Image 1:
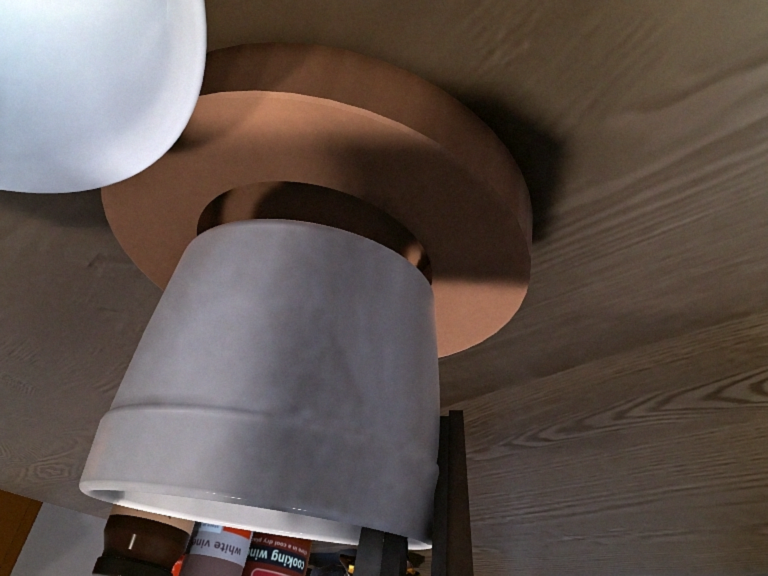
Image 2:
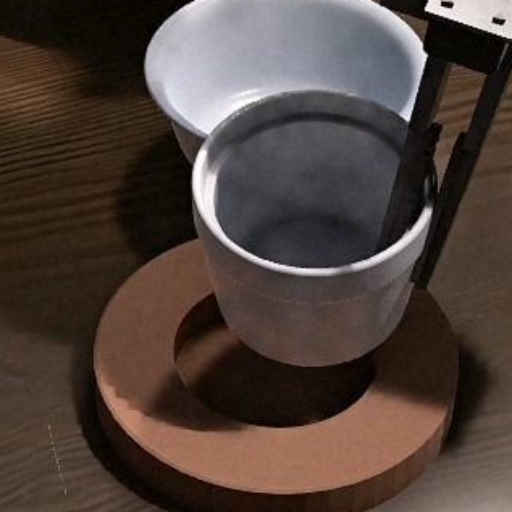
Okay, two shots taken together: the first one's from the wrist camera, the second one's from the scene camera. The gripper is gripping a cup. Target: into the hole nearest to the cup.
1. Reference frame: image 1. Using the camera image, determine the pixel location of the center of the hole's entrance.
(314, 264)
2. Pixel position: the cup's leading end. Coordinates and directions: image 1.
(311, 280)
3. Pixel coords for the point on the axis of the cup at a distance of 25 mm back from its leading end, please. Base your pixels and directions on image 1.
(295, 363)
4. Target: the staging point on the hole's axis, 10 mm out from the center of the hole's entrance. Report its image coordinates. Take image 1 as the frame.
(307, 290)
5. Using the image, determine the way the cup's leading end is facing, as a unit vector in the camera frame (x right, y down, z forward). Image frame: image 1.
[0.13, -0.90, 0.42]
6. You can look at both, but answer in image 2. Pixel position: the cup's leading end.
(311, 292)
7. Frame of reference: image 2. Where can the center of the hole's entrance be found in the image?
(275, 350)
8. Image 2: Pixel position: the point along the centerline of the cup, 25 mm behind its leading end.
(312, 250)
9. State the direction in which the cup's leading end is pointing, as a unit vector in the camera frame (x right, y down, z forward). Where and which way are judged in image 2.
[0.06, 0.59, 0.80]
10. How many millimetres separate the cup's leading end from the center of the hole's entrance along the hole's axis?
18 mm
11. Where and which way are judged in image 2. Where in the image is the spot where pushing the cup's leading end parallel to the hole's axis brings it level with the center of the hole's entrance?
(309, 325)
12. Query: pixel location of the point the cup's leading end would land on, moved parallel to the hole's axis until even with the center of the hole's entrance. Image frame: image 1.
(325, 232)
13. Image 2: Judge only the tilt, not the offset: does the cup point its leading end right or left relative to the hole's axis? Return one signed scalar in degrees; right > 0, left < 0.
2
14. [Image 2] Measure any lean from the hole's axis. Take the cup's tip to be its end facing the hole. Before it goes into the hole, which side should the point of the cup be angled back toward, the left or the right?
It should be angled back toward the left.
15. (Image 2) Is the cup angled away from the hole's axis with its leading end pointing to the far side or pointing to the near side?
far side
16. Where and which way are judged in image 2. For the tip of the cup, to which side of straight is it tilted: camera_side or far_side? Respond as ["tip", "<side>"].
["tip", "far_side"]
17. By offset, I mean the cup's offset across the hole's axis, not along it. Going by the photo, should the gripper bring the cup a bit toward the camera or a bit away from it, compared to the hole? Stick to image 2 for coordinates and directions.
A bit toward the camera, 14 mm.
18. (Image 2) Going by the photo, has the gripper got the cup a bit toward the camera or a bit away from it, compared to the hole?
A bit away from the camera, 14 mm.
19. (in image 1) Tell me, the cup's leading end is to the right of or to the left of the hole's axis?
right
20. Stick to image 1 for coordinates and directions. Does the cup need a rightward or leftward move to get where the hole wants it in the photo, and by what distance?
Leftward, 1 mm
